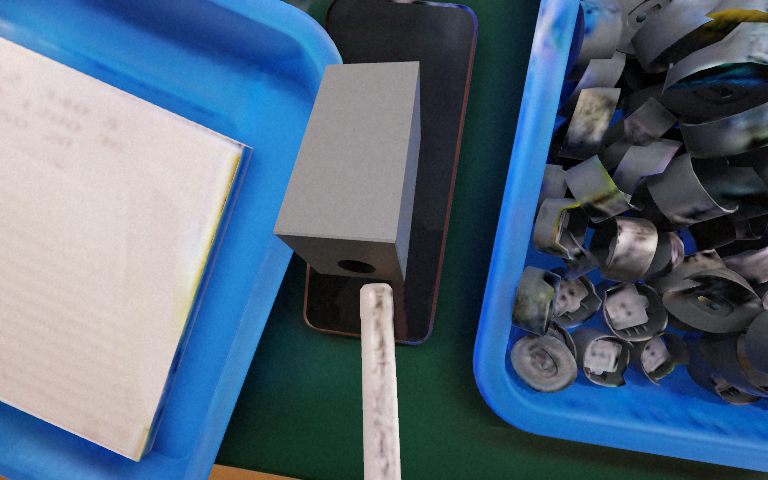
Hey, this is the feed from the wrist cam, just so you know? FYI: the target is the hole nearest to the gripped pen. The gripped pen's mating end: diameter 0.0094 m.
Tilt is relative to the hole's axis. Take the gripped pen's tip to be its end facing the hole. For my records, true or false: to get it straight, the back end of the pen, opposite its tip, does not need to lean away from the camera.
True

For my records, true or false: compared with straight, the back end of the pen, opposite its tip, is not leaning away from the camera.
False

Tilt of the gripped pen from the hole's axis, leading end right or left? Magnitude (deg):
11° left

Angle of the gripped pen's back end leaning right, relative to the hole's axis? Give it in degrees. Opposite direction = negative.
11

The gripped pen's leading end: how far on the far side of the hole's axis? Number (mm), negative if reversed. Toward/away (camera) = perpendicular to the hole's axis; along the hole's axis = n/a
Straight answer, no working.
1.0
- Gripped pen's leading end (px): [375, 284]
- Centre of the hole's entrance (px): [356, 266]
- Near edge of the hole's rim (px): [356, 260]
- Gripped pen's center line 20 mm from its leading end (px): [378, 361]
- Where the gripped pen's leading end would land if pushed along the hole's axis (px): [377, 271]
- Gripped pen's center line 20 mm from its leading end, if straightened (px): [364, 361]
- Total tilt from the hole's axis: 12°
